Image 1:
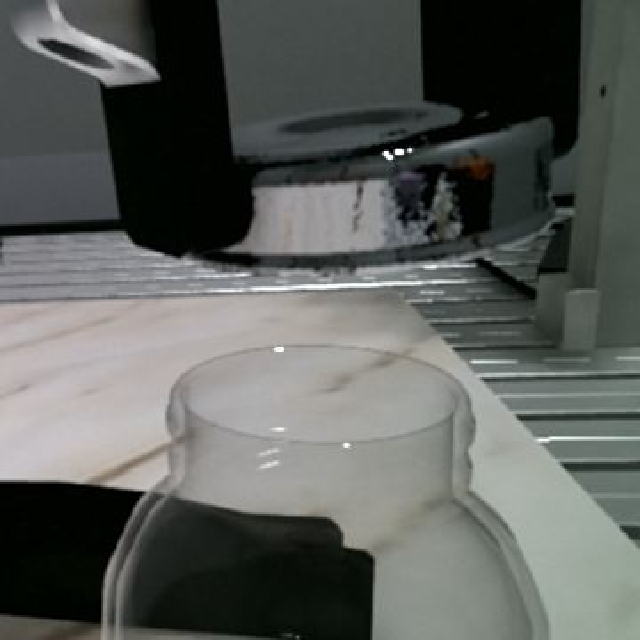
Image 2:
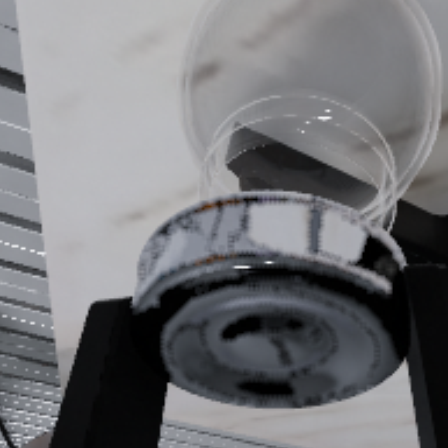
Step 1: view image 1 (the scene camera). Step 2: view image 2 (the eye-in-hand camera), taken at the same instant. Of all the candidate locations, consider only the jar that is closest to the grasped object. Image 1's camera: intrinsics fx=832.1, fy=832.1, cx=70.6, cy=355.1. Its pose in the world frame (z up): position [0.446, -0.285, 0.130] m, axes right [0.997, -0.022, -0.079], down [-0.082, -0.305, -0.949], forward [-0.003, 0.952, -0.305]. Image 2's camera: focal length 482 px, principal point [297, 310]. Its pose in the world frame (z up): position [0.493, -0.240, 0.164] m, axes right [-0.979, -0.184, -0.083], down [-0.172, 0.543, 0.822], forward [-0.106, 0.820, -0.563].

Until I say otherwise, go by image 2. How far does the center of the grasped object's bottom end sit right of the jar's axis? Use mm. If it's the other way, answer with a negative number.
-2
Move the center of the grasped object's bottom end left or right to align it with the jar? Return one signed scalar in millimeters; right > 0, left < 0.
2
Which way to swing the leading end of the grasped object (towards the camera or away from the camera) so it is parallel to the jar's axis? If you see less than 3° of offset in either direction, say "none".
none
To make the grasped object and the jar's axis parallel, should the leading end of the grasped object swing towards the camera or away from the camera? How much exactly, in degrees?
1° towards
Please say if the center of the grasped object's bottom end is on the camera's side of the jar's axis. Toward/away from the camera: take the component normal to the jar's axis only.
Yes
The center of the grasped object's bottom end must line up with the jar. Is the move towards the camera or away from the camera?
Away
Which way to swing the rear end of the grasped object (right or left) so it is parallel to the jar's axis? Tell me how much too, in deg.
4° left
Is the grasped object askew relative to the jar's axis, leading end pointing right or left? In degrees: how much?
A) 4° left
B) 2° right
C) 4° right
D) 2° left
A
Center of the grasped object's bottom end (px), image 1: [349, 226]
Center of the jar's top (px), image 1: [313, 387]
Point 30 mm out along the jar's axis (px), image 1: [315, 205]
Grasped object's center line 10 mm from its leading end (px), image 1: [346, 158]
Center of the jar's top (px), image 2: [295, 219]
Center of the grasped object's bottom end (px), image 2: [274, 292]
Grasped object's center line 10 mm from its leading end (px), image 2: [272, 334]
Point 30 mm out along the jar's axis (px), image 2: [282, 323]
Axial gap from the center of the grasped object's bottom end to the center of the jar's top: 28 mm
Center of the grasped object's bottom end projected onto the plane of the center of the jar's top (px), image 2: [287, 196]
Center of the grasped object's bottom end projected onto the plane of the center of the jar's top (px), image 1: [345, 400]
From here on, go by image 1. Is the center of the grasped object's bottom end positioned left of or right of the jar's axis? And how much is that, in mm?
5 mm right
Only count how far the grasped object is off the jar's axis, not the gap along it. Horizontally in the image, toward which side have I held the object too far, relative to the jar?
The right.
